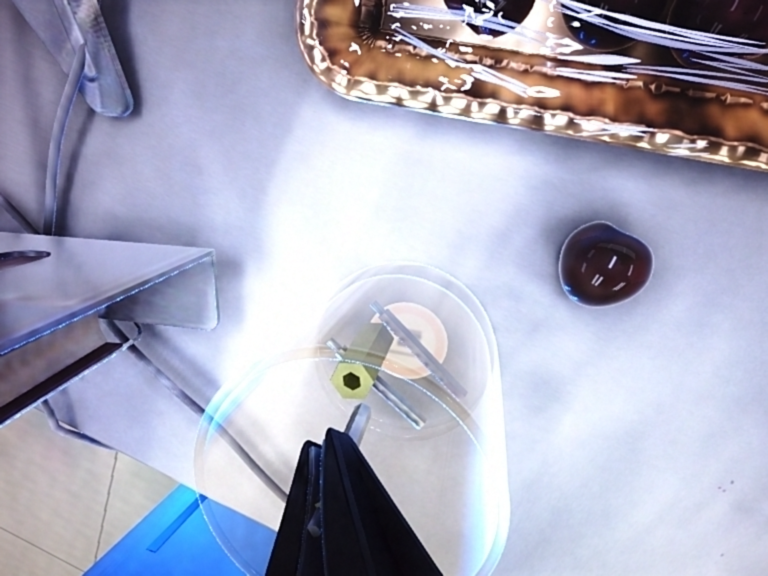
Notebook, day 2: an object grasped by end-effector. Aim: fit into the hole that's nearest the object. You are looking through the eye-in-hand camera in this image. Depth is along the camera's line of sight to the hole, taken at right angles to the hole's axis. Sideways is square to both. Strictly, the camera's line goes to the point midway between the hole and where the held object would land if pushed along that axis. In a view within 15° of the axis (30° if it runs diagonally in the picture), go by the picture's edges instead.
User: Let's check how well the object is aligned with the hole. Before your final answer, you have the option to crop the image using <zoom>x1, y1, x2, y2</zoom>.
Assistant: <zoom>330, 340, 430, 440</zoom>
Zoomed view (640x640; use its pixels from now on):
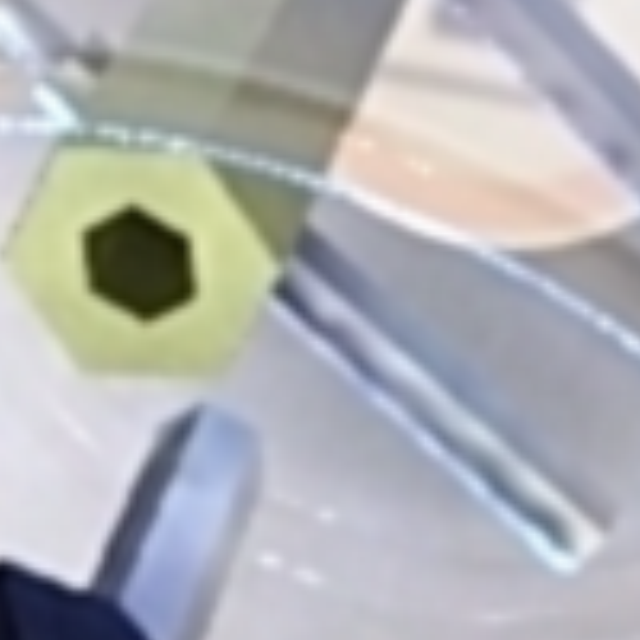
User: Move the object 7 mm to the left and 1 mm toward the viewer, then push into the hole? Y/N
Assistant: Yes. It's already straight, so go ahead.
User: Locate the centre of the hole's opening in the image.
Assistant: (139, 264)
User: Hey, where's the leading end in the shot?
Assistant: (212, 452)
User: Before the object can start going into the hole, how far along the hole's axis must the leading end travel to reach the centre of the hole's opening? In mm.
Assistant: 11 mm
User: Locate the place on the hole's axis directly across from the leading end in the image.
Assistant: (79, 372)
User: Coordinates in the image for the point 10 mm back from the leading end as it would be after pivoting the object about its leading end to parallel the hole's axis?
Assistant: (158, 571)
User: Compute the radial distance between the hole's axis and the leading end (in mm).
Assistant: 7 mm
